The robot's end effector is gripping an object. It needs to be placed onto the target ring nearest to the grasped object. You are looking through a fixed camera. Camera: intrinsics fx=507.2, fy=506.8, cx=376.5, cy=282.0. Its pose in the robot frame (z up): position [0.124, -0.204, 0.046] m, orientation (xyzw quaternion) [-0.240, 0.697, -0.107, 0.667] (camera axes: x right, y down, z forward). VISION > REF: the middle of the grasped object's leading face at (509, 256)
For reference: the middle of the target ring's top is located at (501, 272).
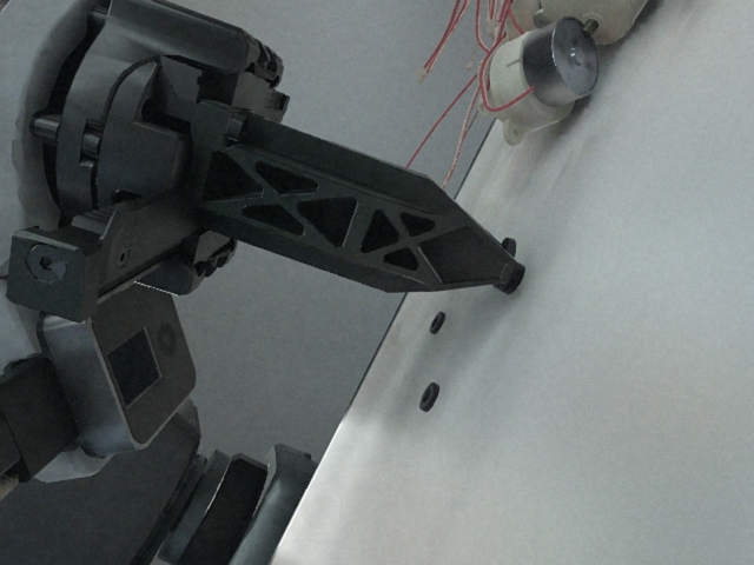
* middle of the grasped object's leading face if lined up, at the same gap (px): (494, 268)
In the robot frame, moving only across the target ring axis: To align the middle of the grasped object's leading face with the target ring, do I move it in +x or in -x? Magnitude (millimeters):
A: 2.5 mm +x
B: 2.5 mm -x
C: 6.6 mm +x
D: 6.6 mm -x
C
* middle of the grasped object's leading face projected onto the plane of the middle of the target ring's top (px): (517, 260)
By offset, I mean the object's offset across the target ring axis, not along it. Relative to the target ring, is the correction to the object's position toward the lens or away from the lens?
Away from the lens
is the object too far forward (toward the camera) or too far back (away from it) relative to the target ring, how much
too far forward, 6.7 mm
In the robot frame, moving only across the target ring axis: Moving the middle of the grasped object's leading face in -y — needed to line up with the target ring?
no
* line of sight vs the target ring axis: 73 degrees
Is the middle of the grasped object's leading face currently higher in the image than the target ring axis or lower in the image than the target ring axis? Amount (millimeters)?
4.8 mm higher
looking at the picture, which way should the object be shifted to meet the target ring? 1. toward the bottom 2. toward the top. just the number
1
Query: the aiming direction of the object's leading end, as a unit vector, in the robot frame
[0.01, -0.24, -0.97]
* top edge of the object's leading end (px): (514, 239)
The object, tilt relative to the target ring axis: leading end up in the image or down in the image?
up
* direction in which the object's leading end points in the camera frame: [0.97, 0.25, 0.05]
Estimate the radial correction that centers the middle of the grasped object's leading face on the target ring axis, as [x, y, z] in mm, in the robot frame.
[6.6, 4.9, 0.0]
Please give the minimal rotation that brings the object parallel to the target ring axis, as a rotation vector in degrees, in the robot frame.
[14, 0, 0]
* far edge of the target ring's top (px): (497, 269)
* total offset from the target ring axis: 8.2 mm
